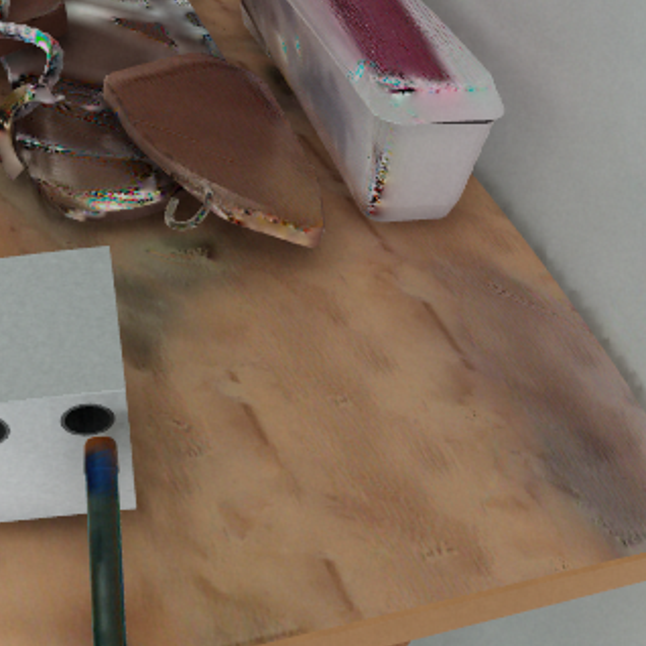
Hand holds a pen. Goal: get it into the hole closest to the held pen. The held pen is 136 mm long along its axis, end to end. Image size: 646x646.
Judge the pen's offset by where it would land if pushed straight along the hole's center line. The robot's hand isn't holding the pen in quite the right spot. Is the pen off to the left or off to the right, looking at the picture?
It's off to the right.
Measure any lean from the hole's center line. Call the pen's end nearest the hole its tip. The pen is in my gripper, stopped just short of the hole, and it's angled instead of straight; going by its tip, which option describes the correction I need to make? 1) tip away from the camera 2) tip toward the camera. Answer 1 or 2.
1
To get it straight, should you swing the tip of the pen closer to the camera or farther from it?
farther
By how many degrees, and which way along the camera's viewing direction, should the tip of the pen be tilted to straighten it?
15° away from the camera
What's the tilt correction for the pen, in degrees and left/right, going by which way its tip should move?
2° left
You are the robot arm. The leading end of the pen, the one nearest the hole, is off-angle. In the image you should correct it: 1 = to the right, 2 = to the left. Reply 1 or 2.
2
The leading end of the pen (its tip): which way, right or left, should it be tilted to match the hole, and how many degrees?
Left, 2°
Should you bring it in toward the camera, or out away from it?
Out away from it
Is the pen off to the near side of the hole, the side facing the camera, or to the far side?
near
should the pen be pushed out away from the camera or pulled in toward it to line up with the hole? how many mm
pushed out away from the camera, 2 mm
